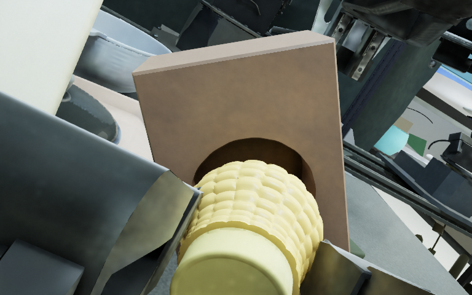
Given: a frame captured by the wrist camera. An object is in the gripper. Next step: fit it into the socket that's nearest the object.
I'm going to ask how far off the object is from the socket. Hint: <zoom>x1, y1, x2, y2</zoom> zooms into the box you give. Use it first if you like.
<zoom>120, 35, 380, 295</zoom>
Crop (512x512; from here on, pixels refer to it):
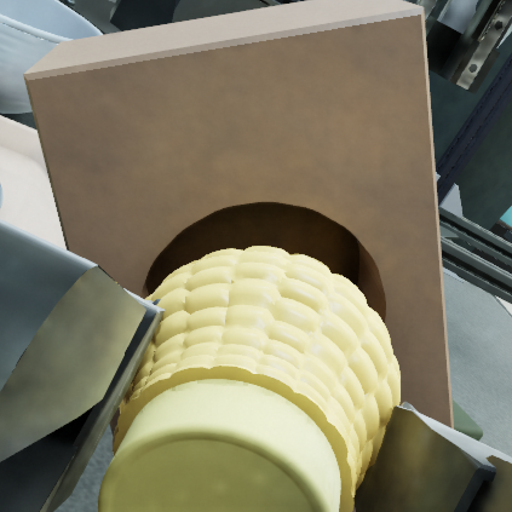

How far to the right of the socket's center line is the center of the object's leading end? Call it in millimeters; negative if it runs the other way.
-1.1
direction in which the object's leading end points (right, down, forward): [0.19, -0.33, 0.93]
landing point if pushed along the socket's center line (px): (256, 321)

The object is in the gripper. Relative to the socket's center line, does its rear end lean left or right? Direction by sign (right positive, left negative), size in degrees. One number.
-13
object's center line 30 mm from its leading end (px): (223, 494)
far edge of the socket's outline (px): (281, 425)

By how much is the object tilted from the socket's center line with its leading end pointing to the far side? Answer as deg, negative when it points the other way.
3
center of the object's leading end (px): (263, 363)
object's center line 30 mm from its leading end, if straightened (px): (286, 498)
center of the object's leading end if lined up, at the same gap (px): (270, 362)
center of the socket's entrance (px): (262, 320)
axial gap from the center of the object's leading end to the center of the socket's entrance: 13.7 mm
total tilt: 14 deg
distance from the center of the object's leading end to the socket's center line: 1.1 mm
